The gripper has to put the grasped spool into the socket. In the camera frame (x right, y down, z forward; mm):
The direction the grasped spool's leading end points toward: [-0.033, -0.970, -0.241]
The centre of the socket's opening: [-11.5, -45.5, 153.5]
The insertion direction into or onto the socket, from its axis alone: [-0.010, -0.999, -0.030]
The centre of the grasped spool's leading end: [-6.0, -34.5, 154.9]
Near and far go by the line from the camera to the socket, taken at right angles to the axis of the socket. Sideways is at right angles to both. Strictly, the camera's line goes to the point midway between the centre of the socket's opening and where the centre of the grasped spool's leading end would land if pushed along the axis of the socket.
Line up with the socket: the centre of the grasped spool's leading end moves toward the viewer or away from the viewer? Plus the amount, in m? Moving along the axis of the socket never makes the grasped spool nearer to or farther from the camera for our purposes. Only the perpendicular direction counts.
toward, 0.0007 m

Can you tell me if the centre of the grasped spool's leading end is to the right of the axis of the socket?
yes

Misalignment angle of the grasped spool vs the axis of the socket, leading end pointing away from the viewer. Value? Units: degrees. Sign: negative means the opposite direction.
-12

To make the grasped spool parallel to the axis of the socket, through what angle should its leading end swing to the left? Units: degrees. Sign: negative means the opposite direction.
-2
